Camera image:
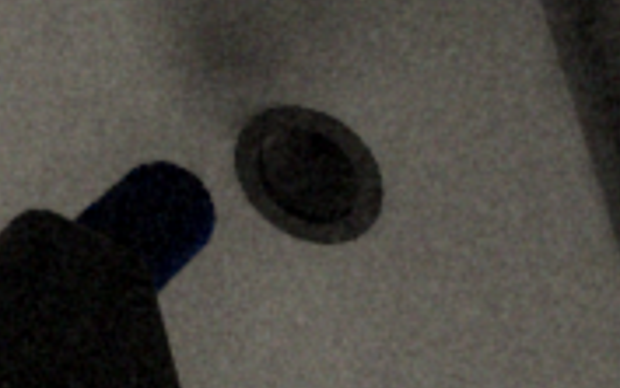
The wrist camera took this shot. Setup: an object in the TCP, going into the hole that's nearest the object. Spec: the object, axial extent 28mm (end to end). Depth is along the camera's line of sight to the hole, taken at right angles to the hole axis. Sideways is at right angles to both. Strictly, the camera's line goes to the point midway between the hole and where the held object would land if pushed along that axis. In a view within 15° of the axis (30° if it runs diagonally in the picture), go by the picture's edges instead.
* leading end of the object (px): (167,208)
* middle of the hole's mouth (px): (307,176)
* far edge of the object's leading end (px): (140,244)
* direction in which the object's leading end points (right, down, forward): [0.41, -0.22, 0.89]
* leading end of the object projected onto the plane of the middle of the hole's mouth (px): (214,151)
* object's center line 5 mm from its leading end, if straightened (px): (139,243)
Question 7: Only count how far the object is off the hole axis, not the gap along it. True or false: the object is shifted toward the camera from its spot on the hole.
False
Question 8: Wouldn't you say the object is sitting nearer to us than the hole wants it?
No
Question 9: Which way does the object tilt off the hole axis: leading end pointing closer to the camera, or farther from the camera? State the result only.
farther
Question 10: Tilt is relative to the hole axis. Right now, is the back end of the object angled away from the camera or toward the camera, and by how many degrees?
Toward the camera, 12 degrees
